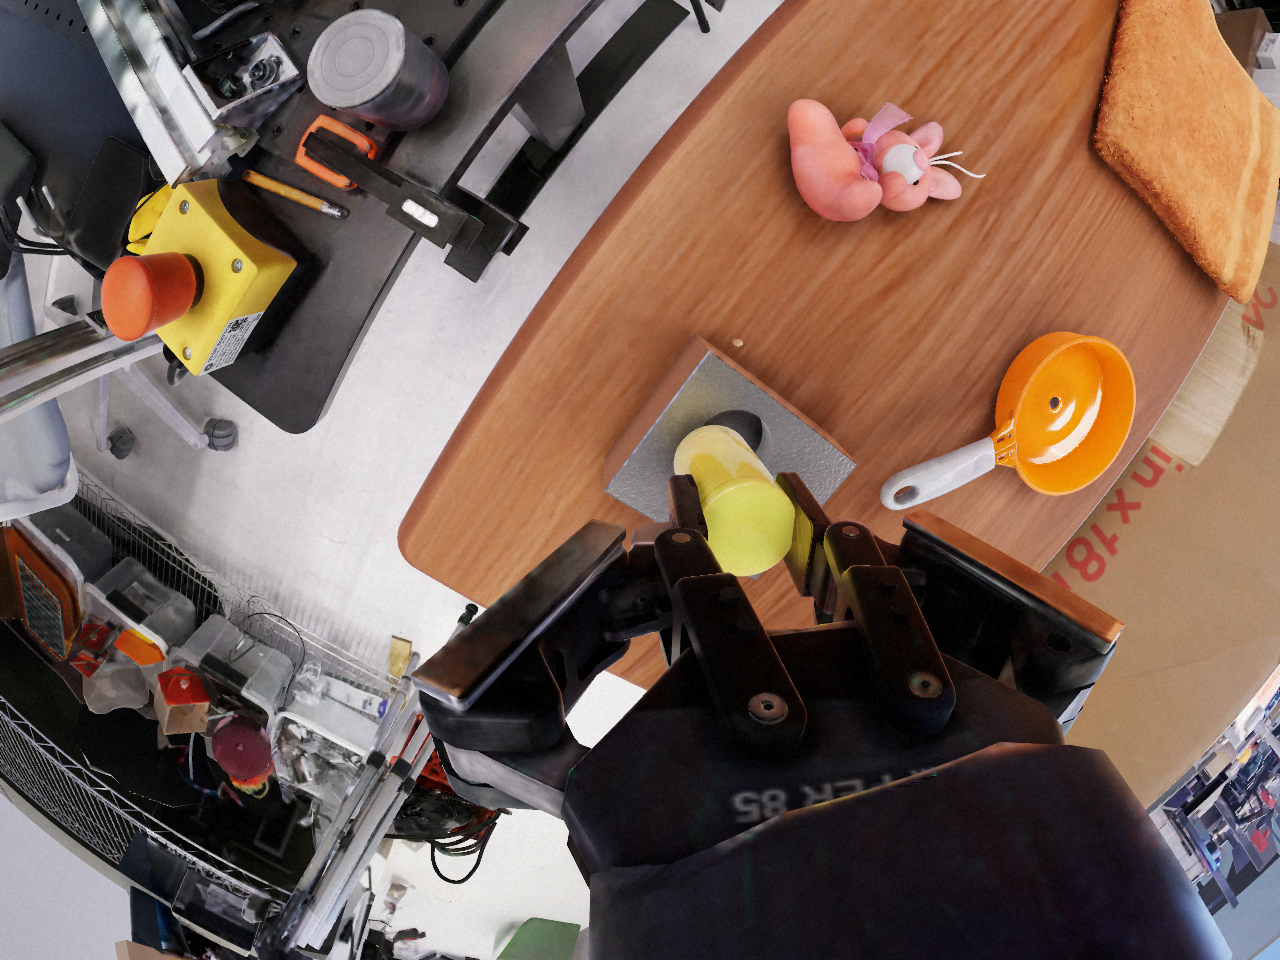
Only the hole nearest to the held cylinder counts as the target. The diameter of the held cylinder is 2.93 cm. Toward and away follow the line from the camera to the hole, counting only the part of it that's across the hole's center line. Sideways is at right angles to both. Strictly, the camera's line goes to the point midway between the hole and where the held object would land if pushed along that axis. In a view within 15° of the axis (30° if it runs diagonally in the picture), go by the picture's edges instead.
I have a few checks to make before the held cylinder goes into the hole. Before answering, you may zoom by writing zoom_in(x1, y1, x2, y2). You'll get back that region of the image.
zoom_in(580, 380, 800, 600)
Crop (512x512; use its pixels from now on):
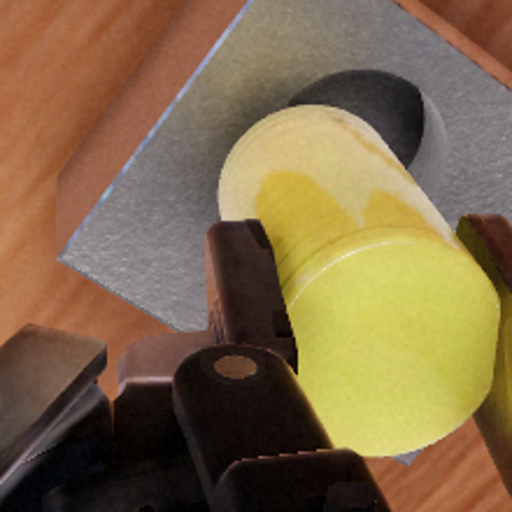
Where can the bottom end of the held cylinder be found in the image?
[307, 191]
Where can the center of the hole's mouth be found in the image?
[356, 159]
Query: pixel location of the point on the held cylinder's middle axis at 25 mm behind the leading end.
[336, 247]
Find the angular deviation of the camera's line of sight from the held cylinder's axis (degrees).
21.2
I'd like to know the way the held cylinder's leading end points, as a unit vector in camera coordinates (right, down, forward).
[-0.04, -0.35, 0.94]
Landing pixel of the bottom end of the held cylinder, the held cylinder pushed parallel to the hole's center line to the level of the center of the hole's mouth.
[300, 173]
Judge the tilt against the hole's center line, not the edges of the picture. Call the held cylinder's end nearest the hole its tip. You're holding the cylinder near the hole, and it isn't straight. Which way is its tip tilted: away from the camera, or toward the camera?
away
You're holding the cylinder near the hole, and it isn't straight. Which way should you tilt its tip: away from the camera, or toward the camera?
toward
